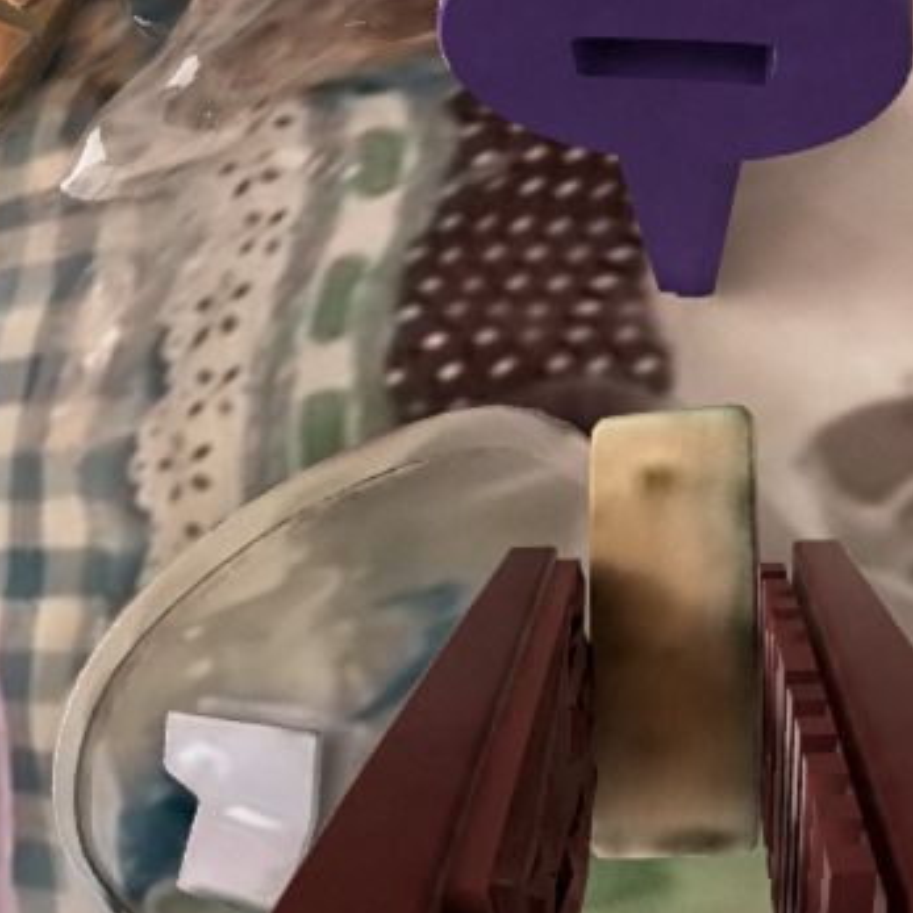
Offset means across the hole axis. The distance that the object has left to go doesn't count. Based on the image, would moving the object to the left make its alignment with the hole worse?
No

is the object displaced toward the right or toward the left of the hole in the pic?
toward the right

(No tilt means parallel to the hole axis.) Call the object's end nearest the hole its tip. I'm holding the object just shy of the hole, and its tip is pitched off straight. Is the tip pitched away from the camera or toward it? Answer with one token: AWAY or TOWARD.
TOWARD

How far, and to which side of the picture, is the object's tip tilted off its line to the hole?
5.1° to the left

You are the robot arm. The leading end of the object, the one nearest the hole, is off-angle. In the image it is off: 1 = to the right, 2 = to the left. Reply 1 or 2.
2

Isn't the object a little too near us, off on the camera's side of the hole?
No

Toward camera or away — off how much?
9 mm away from the camera.

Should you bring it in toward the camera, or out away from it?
In toward the camera
